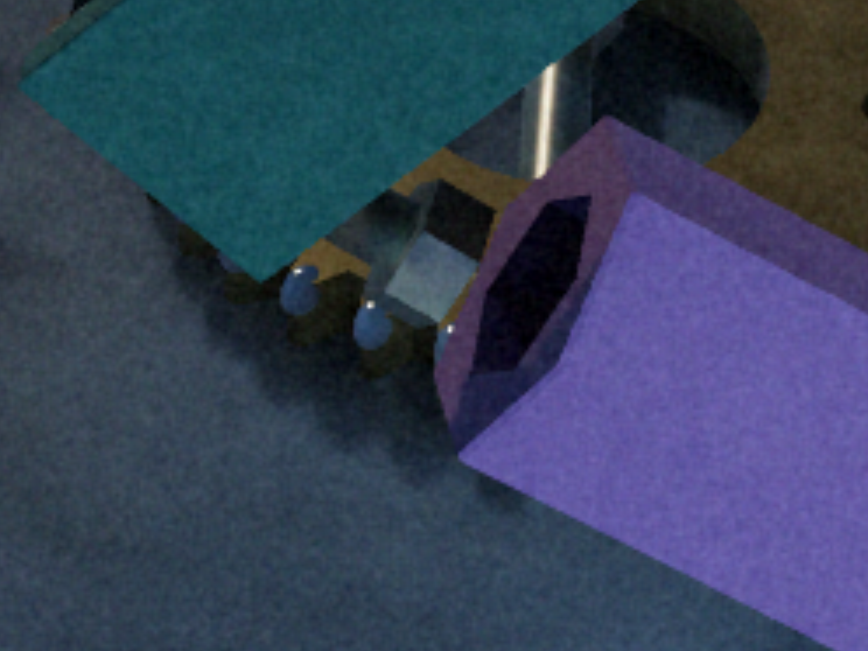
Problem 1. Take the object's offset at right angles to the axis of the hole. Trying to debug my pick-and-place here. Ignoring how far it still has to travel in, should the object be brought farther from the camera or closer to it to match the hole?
Closer
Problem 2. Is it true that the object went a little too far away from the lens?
Yes
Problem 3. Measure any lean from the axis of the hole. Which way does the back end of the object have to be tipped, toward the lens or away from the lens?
Toward the lens
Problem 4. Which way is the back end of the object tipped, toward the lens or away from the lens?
Away from the lens
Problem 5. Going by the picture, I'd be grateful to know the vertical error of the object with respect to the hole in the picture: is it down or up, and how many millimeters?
Down, 1.5 mm
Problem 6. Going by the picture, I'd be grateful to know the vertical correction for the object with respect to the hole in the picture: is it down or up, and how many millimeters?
Up, 1.5 mm
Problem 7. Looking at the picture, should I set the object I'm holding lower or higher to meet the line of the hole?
higher
